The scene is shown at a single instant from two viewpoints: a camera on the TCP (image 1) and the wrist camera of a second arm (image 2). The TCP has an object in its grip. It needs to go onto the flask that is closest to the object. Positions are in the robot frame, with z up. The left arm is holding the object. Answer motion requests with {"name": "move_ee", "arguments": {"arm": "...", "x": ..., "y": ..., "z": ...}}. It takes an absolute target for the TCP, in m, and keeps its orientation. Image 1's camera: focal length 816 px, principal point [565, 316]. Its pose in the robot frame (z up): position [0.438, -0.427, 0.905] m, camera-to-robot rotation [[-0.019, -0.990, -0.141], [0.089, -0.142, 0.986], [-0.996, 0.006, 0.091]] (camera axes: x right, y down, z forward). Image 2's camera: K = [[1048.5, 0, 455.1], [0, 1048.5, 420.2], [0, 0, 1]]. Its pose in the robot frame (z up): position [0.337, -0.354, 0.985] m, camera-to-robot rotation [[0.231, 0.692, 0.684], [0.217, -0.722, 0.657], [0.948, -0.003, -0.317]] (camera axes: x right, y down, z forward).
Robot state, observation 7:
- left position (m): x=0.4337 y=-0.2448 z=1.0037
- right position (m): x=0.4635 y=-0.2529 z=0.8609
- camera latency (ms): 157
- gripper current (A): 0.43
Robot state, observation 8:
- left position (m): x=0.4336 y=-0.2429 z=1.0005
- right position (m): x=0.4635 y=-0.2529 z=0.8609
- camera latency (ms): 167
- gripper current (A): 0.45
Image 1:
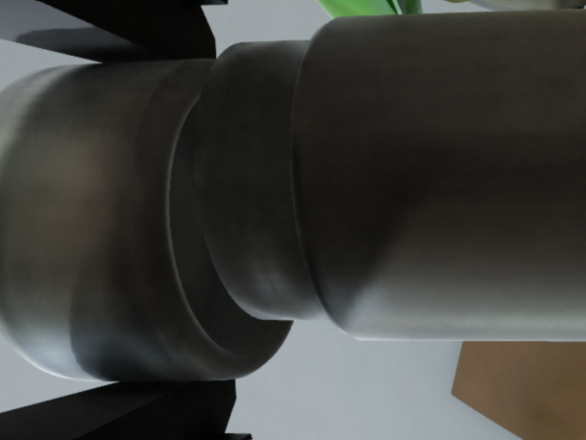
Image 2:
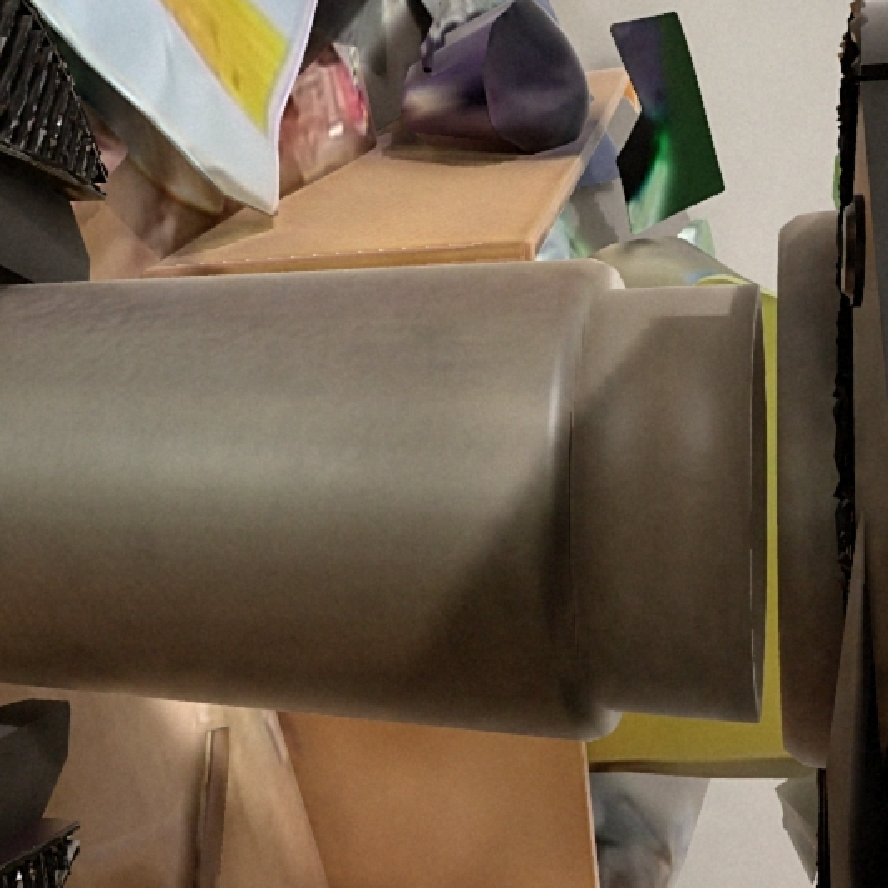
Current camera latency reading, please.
167 ms
